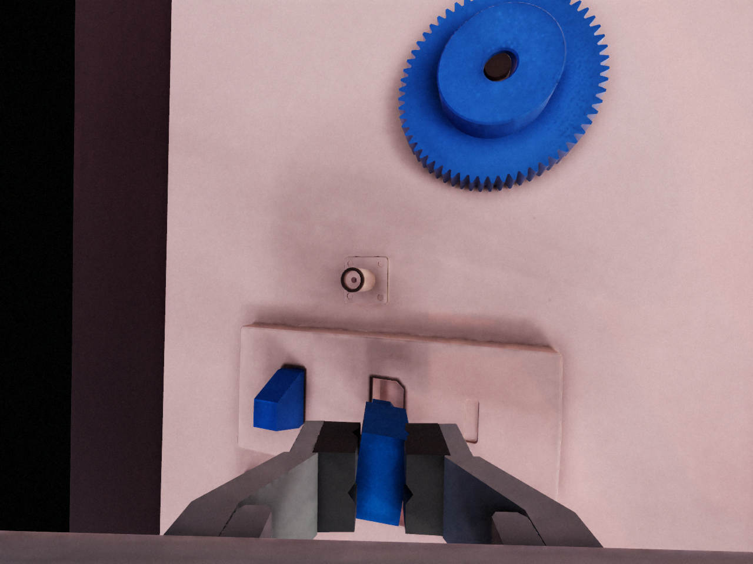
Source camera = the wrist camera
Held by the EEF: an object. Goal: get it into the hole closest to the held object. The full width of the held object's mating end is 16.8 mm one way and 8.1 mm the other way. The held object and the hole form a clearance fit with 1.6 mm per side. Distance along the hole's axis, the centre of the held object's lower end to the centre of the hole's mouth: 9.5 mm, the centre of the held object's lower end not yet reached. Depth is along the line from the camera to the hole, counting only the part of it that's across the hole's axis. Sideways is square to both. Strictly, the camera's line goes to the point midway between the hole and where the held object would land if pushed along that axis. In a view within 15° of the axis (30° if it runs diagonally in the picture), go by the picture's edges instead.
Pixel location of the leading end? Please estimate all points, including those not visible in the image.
(380, 425)
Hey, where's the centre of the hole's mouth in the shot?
(387, 408)
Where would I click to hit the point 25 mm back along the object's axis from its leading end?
(379, 478)
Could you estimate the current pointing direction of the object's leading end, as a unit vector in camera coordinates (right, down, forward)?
[0.02, -0.03, 1.00]
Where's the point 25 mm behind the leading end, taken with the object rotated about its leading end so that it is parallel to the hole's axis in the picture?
(353, 473)
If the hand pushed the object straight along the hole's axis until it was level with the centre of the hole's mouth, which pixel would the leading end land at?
(387, 413)
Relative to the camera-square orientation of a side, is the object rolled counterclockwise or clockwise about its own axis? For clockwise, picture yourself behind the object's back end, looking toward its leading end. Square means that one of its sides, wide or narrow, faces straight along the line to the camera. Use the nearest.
clockwise
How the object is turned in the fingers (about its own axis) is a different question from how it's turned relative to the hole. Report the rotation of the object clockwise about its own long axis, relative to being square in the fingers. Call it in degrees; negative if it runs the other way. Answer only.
9
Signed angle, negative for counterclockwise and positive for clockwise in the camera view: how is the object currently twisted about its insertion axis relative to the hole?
8°
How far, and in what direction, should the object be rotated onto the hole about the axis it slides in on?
8 degrees counterclockwise
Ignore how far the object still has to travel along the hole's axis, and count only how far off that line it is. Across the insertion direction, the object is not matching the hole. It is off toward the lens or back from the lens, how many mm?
Back from the lens, 1.5 mm.
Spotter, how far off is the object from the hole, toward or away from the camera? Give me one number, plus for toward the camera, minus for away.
-1.5 mm
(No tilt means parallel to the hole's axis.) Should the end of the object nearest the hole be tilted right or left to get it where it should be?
right
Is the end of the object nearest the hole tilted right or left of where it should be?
left
